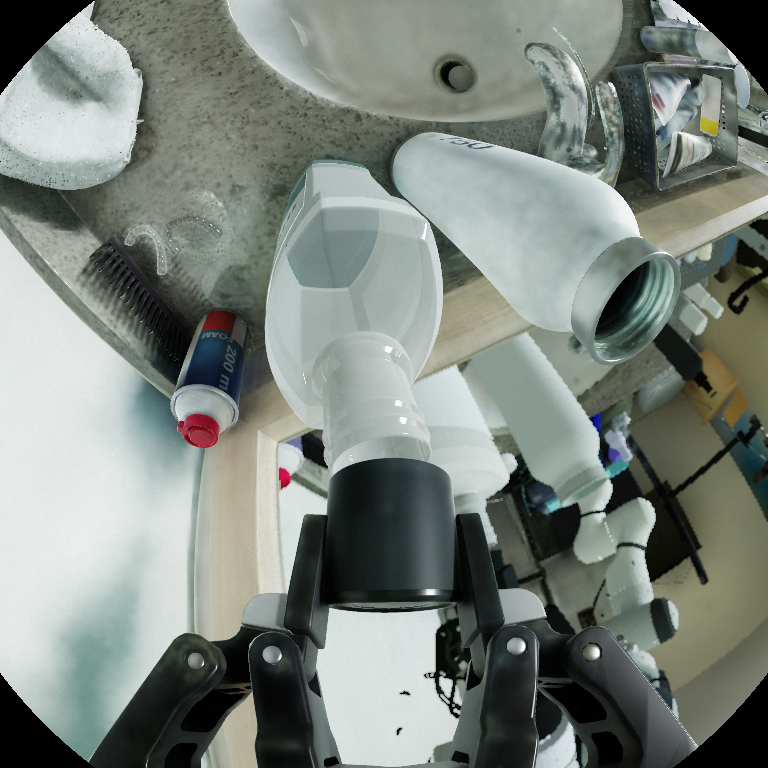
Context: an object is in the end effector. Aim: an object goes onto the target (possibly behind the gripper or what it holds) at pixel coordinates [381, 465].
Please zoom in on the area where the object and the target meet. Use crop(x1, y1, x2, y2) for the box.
crop(260, 390, 520, 650)
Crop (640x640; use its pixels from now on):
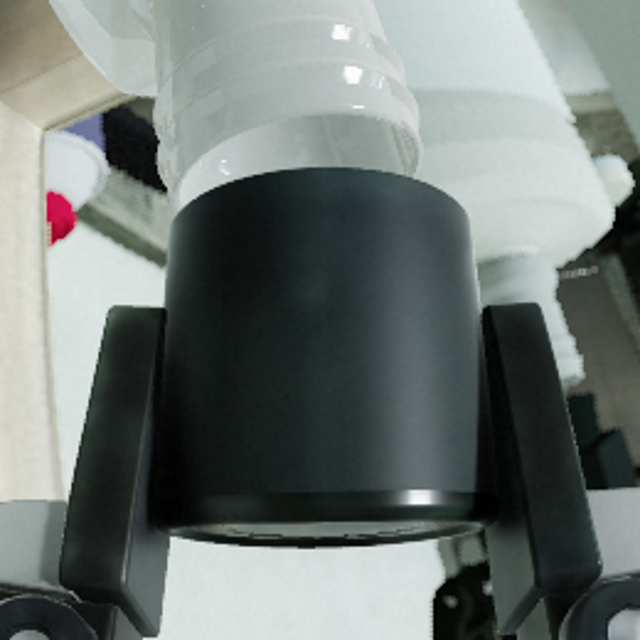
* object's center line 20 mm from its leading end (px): [322, 378]
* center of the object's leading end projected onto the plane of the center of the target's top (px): [312, 210]
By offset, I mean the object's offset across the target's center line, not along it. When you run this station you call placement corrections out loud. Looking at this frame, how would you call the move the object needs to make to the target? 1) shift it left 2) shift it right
1
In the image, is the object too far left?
No
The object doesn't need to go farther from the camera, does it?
No, it doesn't.
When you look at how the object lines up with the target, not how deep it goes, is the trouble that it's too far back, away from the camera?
Yes
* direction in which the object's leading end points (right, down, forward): [-0.01, -0.72, 0.69]
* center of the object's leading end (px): [320, 240]
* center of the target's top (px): [298, 186]
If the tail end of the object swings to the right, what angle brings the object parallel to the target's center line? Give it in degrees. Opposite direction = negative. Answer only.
11
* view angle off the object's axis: 64°
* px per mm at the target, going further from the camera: 3.7
